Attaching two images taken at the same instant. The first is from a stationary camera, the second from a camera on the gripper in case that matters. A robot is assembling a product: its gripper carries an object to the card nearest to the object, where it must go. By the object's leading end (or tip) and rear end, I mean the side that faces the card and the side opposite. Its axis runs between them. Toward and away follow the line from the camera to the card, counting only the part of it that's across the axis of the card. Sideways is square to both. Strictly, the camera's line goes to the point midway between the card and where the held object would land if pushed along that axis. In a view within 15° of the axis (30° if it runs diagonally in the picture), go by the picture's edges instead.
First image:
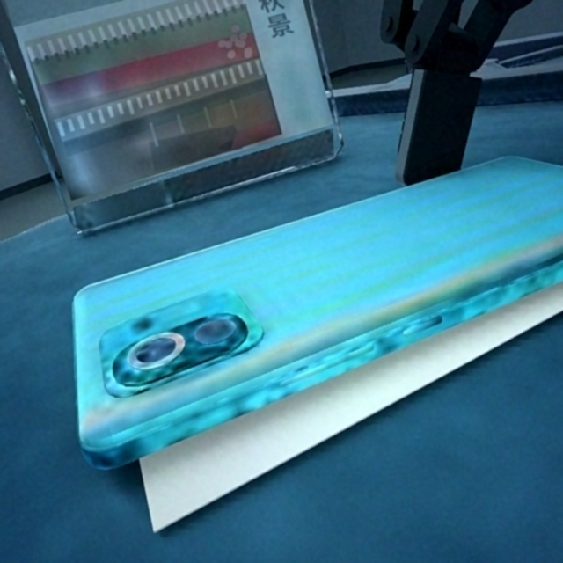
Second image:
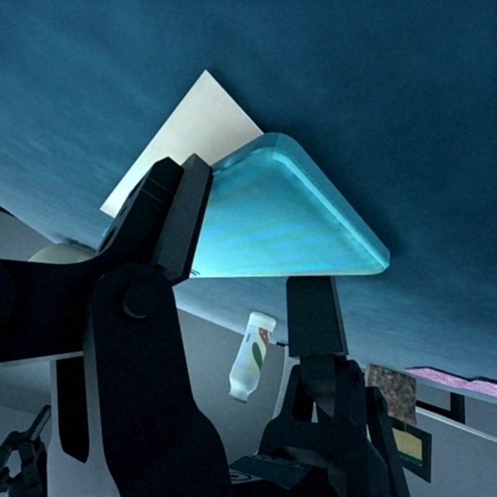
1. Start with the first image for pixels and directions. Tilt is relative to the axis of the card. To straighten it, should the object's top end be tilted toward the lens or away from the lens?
Away from the lens, 1.8 degrees.
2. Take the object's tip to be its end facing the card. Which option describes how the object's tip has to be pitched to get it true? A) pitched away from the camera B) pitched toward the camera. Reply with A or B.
B
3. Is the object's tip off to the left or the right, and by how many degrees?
The left, 2.8°
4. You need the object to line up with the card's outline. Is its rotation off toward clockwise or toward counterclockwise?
It's off toward clockwise.
